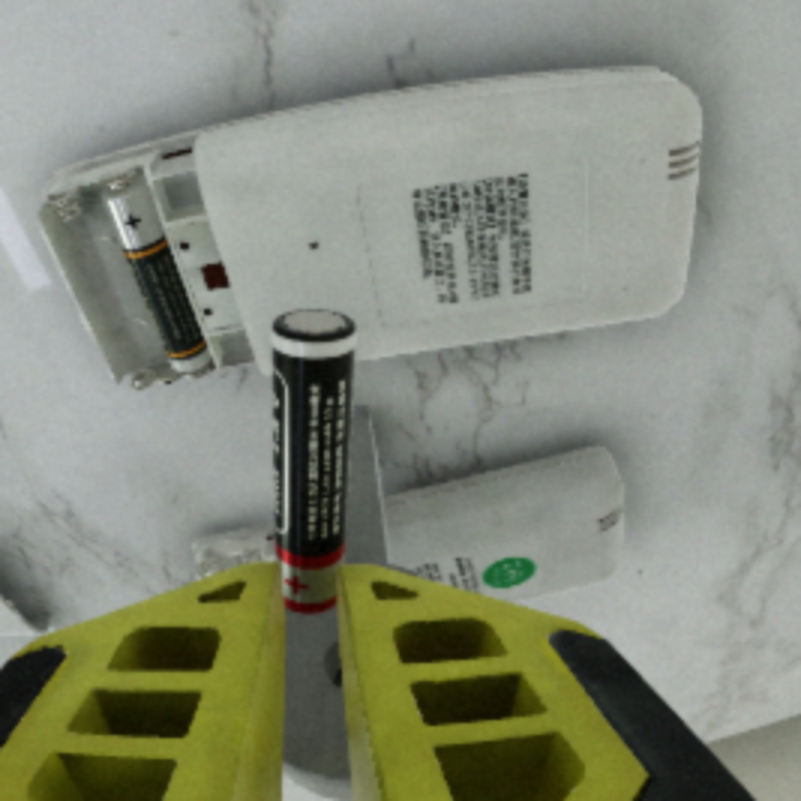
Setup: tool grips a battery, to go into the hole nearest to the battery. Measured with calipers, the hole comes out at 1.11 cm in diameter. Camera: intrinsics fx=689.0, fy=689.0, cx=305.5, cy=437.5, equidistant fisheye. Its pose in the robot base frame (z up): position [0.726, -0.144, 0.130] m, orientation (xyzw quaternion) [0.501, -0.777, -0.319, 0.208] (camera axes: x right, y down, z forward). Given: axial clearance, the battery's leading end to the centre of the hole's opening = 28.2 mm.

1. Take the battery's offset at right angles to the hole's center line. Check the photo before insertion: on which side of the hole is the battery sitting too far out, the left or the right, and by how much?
The left, 3.0 mm

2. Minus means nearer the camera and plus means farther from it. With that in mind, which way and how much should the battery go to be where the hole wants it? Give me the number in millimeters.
+1.8 mm

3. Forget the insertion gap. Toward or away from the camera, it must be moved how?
Away from the camera

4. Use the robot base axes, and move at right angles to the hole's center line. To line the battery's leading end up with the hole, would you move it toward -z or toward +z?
-z

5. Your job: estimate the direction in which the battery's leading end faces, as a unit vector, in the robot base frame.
[-0.88, 0.41, 0.26]

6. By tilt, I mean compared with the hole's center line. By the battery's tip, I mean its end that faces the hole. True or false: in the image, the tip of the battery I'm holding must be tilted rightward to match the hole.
True

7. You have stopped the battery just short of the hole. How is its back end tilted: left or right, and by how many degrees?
Right, 16°

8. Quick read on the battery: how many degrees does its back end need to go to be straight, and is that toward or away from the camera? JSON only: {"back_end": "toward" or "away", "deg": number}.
{"back_end": "toward", "deg": 11}
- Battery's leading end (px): (308, 598)
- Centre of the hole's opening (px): (352, 661)
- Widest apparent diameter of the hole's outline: 59 px
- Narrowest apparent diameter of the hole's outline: 51 px
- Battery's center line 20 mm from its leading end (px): (310, 491)
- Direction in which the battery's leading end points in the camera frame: [-0.01, 0.87, 0.50]
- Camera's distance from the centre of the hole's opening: 13.2 cm
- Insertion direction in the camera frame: [0.21, 0.69, 0.69]
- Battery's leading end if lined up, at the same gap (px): (323, 582)
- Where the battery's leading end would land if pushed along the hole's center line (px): (340, 674)
